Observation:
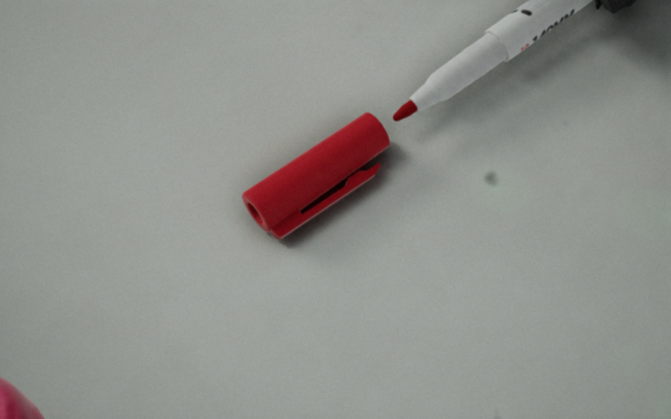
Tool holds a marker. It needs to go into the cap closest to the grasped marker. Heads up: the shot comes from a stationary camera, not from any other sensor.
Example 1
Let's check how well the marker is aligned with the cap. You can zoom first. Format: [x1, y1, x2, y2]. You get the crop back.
[340, 40, 480, 180]
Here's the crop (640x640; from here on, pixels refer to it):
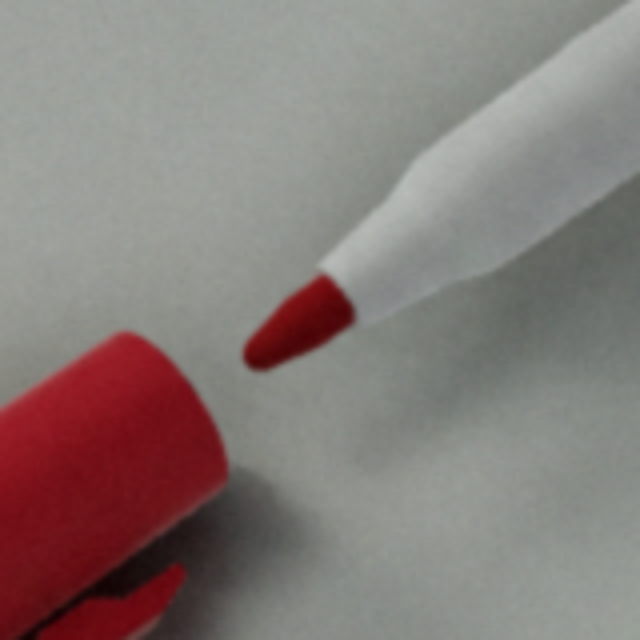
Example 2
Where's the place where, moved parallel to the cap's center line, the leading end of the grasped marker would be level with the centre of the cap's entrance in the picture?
[188, 403]
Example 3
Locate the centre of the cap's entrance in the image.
[172, 408]
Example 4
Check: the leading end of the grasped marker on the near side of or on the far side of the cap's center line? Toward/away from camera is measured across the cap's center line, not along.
Near side
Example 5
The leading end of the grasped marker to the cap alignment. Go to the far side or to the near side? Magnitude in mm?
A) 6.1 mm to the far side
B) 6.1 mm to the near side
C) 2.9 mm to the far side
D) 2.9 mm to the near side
C
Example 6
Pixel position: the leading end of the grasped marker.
[246, 364]
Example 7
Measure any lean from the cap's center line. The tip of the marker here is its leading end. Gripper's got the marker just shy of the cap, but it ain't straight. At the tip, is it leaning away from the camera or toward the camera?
Away
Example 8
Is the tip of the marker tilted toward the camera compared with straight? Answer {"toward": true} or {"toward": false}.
{"toward": false}
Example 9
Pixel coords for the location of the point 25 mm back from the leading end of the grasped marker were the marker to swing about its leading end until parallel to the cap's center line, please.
[581, 133]
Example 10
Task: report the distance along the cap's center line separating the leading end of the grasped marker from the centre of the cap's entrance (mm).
4.2 mm
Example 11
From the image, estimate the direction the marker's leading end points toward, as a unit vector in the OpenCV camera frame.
[-0.79, 0.57, -0.23]
